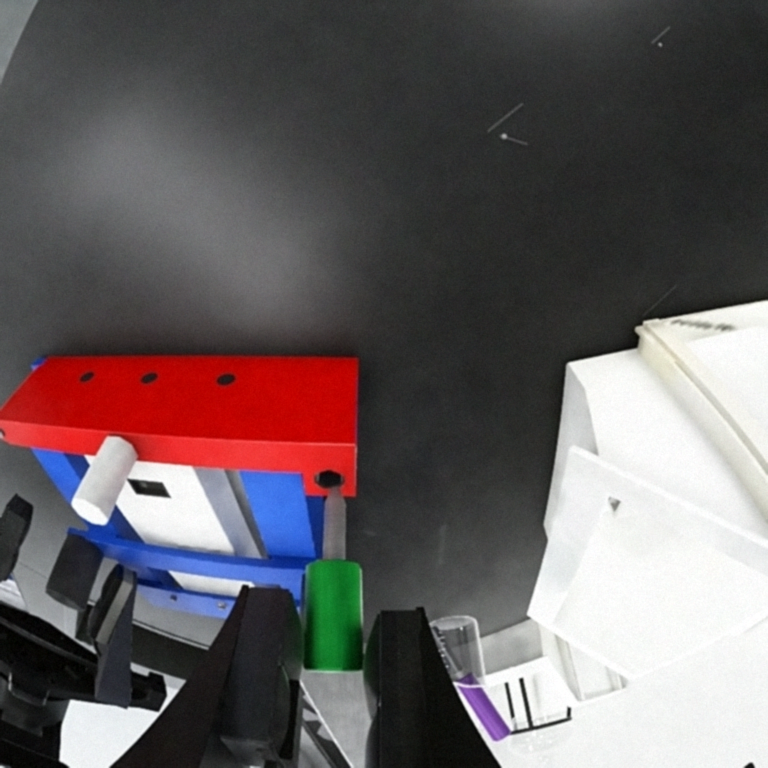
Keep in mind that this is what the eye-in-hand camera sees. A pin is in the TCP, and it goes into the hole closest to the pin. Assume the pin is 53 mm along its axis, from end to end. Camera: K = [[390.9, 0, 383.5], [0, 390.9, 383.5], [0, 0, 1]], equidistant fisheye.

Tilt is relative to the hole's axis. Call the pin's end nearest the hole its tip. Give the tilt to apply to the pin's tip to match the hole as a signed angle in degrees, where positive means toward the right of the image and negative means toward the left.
+2°
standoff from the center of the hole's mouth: 3.1 mm
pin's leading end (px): [335, 488]
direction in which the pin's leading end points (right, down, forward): [-0.04, -0.72, 0.69]
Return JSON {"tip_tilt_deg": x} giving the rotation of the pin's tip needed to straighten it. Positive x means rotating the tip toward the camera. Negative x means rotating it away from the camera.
{"tip_tilt_deg": -9}
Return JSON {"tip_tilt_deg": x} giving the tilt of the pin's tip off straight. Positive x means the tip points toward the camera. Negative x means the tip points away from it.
{"tip_tilt_deg": 9}
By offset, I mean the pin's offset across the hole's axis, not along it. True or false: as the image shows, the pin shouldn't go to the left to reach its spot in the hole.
False
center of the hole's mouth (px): [329, 480]
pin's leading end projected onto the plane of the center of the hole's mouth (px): [336, 480]
